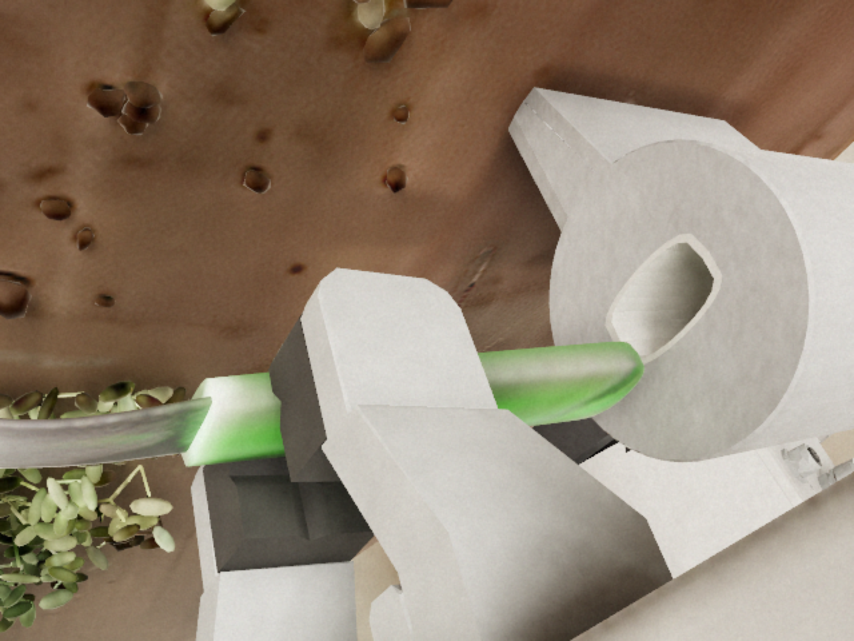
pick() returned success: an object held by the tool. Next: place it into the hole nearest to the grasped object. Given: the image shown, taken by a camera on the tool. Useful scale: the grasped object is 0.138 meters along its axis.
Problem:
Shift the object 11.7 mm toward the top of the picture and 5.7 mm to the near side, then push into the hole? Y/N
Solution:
Yes. It's already straight, so go ahead.
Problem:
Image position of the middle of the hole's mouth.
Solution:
(659, 301)
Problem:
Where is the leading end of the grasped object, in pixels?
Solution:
(626, 377)
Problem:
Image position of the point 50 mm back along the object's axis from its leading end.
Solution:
(362, 403)
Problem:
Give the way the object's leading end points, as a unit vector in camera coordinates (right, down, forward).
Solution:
[0.81, -0.02, 0.59]
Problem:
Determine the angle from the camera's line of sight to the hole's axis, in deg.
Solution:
39 deg
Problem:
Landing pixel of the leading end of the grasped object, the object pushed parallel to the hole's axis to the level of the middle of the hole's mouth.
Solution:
(637, 376)
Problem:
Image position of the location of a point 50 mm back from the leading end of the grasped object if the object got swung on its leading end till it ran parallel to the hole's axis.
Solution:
(361, 406)
